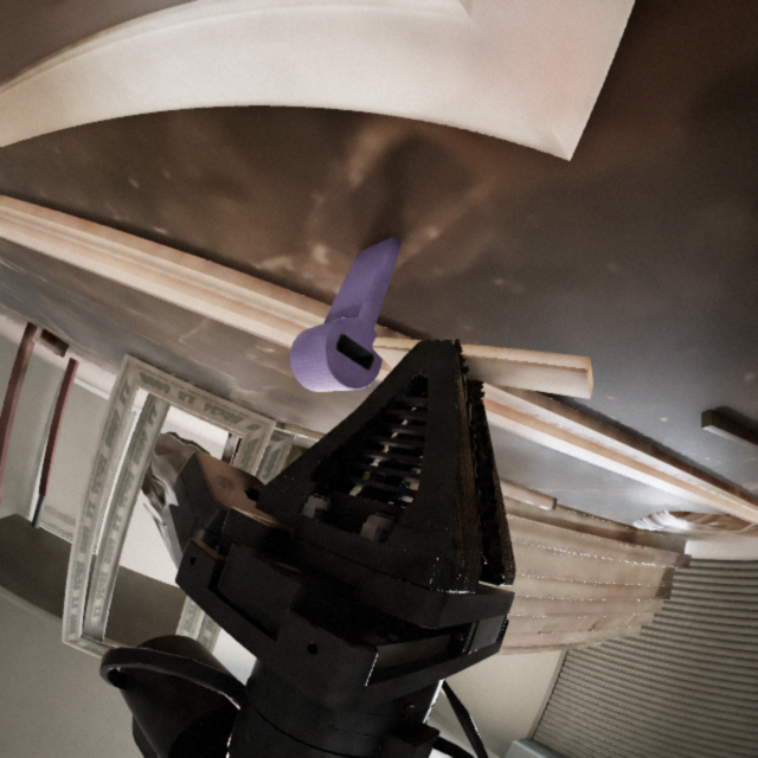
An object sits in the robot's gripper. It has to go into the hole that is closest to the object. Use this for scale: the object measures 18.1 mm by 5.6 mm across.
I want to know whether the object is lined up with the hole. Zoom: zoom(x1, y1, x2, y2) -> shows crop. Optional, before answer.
zoom(300, 210, 570, 480)
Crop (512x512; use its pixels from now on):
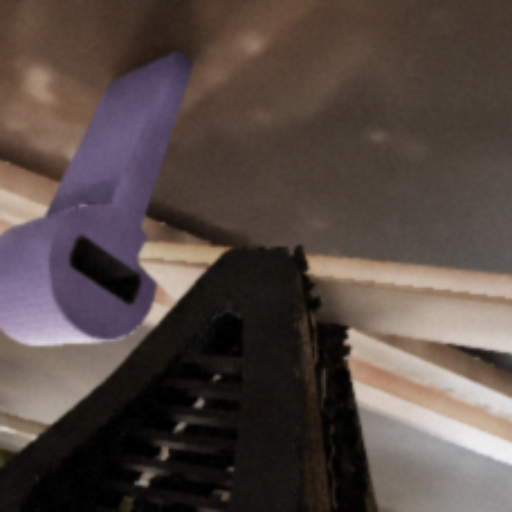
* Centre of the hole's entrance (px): [106, 270]
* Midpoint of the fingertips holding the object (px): [283, 276]
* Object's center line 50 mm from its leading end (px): [381, 298]
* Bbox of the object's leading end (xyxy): [136, 238, 188, 305]
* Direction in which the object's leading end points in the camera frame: [-0.76, -0.13, 0.64]
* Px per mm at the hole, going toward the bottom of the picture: 4.2
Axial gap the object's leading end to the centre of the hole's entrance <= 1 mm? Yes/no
No
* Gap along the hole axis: 21.6 mm
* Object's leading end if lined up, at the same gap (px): [168, 259]
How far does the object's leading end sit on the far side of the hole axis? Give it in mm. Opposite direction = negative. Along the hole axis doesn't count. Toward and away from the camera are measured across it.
-2.1
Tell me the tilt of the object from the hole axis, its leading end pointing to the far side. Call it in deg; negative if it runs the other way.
-5.8
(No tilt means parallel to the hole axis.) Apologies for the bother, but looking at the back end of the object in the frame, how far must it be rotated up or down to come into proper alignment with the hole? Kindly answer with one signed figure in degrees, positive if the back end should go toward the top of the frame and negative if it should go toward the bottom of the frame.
+11.9°
